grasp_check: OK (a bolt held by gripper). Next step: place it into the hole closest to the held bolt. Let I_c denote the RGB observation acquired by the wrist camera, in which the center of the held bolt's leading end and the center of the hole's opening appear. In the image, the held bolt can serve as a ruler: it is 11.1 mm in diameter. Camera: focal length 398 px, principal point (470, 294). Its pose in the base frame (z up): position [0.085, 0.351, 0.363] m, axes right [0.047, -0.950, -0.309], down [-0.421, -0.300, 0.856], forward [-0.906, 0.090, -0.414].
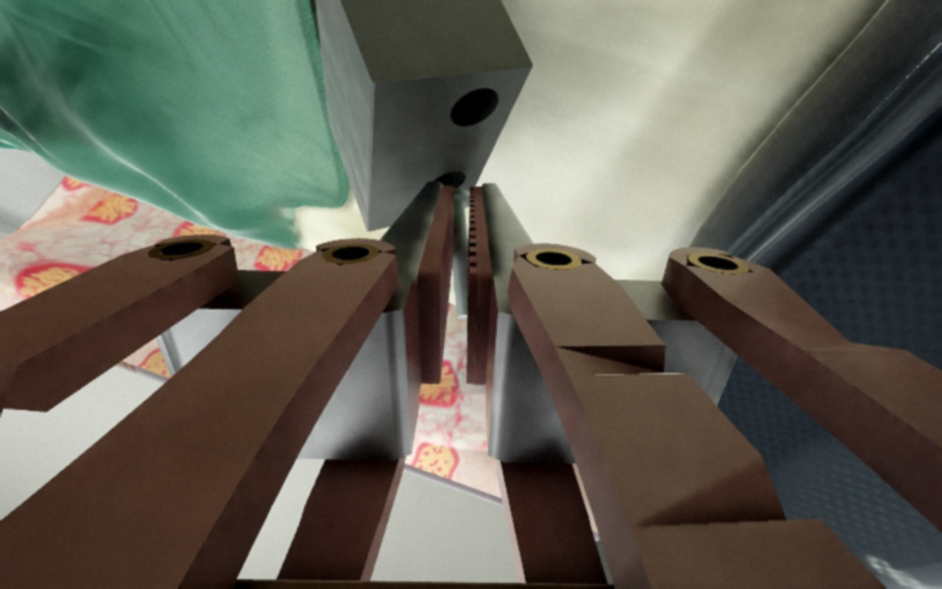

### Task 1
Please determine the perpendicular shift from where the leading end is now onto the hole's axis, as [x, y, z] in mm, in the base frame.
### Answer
[-2.3, 0.2, -0.4]
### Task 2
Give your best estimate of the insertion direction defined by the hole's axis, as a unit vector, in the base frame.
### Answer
[0.19, 0.64, -0.75]
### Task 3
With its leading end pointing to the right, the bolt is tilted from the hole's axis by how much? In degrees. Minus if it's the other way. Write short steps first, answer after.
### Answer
Leading end at (453, 192)
30 mm back along its center line: (464, 291)
If it were straight, that would be at (491, 284)
The difference has a component of 26.9 px to the left
At about 3.57 px/mm, that's 26.9 / 3.57 = 7.5 mm
Its tail end leans asin(7.5 / 30) = 14° that way, so its leading end points to the right
=> 14
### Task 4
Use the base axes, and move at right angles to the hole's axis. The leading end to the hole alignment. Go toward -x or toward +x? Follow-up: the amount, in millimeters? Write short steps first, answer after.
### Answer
Move to the right ≈ -0.5 mm, along [0.25, -0.77, -0.59]
Move further from the camera ≈ 2.3 mm, along [-0.95, -0.08, -0.30]
x: -0.5 × 0.25 + 2.3 × -0.95 = -2.3 mm
=> 2.3 mm -x
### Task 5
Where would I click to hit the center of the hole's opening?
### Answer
(447, 183)
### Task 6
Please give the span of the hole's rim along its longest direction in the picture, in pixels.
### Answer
39
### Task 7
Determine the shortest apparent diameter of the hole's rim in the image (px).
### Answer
18
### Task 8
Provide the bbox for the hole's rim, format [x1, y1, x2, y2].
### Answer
[429, 171, 465, 194]
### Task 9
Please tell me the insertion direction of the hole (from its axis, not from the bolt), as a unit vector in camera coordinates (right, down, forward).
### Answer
[-0.36, -0.91, 0.20]
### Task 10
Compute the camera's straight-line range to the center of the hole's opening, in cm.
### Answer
12.6 cm
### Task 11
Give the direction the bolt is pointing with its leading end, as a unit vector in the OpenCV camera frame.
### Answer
[-0.12, -0.97, 0.20]
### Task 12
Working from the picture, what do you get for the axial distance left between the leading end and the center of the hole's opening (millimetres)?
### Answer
4.6
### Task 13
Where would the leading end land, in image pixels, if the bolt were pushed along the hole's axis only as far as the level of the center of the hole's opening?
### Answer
(447, 179)
